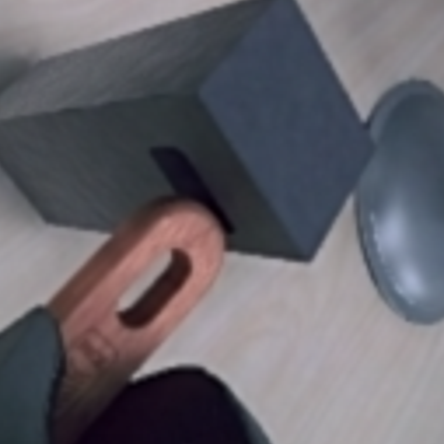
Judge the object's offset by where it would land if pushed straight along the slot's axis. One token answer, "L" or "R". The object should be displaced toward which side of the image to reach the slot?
L
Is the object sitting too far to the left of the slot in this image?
No
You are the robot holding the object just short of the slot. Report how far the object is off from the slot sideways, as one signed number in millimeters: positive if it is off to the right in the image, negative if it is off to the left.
+5.7 mm
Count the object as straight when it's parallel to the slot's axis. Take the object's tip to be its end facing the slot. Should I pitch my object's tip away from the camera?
Yes.
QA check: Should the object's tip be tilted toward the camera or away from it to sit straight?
The tip should be tilted 17.1° away from the camera.
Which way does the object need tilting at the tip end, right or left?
Left
